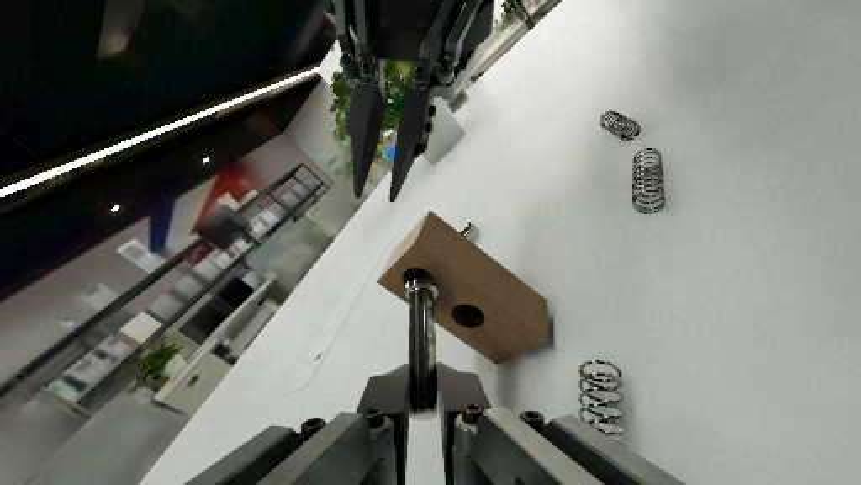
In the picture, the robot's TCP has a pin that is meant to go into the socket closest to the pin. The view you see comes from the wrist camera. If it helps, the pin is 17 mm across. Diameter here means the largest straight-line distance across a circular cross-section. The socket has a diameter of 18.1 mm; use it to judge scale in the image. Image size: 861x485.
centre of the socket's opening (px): (419, 281)
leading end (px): (421, 287)
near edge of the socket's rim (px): (423, 269)
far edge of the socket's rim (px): (414, 292)
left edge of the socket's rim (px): (402, 275)
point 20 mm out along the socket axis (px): (407, 311)
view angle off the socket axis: 46.5°
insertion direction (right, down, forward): [0.24, -0.59, 0.77]
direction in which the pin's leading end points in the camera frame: [-0.03, -0.75, 0.66]
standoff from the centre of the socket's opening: 4 mm
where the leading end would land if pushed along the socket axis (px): (423, 281)
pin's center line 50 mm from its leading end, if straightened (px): (386, 378)
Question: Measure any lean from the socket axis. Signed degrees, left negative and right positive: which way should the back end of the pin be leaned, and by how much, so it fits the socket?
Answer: -18.5°
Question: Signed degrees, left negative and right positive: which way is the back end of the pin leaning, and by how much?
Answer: +18.5°
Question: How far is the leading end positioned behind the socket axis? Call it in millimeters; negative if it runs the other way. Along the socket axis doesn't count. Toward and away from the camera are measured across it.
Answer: -1
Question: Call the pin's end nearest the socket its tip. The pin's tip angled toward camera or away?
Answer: toward
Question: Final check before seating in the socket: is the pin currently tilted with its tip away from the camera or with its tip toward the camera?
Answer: It is tilted with its tip 7.1° toward the camera.
